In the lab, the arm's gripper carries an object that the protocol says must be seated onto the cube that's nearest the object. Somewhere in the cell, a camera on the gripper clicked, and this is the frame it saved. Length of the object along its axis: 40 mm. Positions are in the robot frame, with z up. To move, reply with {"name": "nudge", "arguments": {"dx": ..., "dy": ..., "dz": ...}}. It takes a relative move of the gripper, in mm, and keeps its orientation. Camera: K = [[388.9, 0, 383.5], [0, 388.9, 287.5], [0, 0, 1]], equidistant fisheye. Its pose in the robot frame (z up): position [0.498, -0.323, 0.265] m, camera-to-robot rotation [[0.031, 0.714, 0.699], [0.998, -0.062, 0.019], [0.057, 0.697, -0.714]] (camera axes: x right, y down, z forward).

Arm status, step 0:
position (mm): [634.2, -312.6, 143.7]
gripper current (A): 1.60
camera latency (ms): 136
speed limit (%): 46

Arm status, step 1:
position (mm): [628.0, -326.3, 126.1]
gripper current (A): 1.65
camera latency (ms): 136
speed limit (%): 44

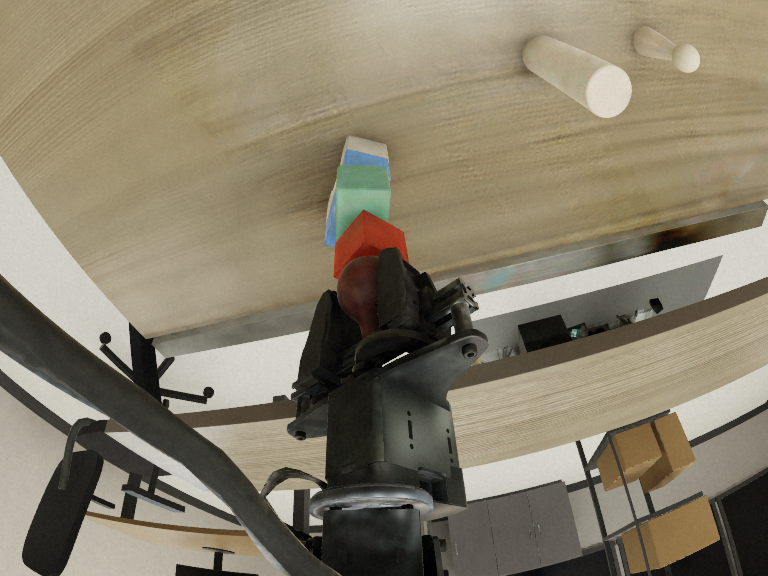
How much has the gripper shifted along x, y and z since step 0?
[-6.2, -13.7, -17.6]

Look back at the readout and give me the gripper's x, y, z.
[628.0, -326.3, 126.1]
